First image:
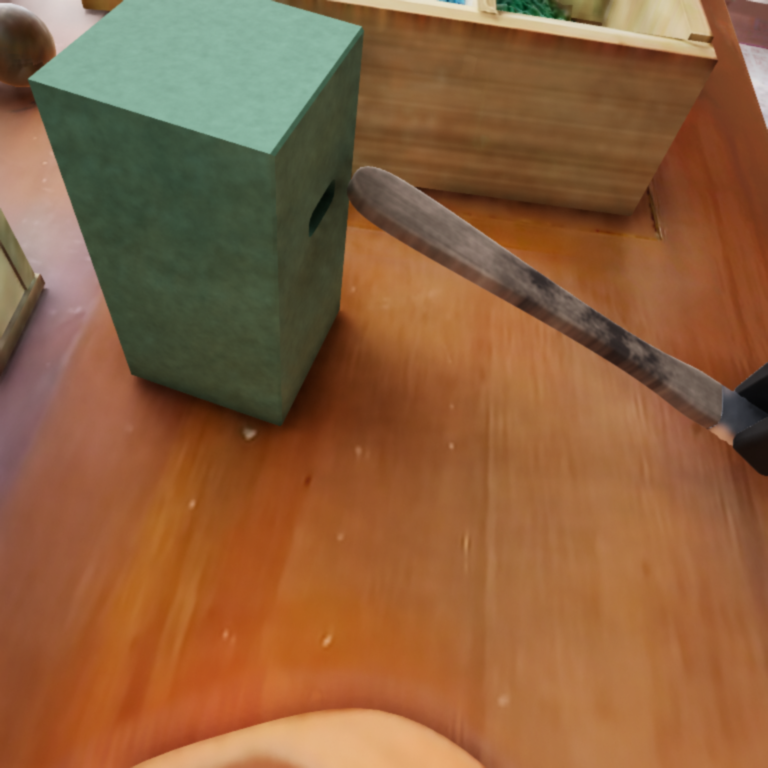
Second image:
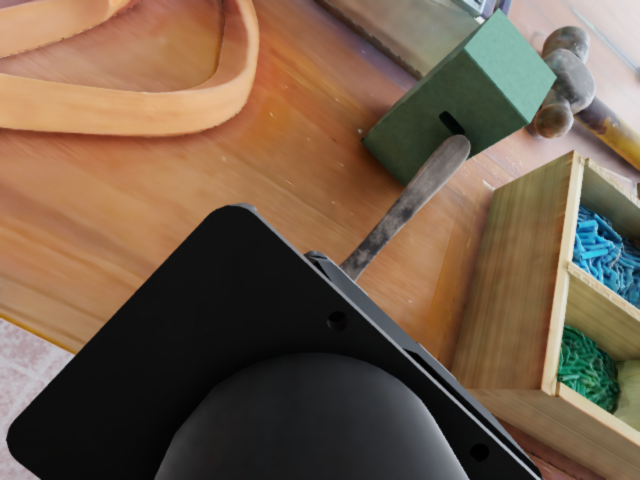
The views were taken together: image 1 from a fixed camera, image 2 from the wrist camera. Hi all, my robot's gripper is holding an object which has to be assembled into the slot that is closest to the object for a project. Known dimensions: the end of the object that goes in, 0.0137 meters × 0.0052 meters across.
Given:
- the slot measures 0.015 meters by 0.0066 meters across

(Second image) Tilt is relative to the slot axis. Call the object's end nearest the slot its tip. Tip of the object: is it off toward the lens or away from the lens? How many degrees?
Toward the lens, 19°
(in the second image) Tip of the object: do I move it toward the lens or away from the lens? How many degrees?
Away from the lens, 19°
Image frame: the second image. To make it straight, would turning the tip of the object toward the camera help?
No
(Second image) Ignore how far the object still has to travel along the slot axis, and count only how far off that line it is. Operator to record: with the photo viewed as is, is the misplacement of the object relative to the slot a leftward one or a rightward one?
Rightward
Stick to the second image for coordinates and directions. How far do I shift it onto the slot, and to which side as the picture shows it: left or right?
9.1 mm to the left
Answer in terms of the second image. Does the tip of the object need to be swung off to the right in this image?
No.
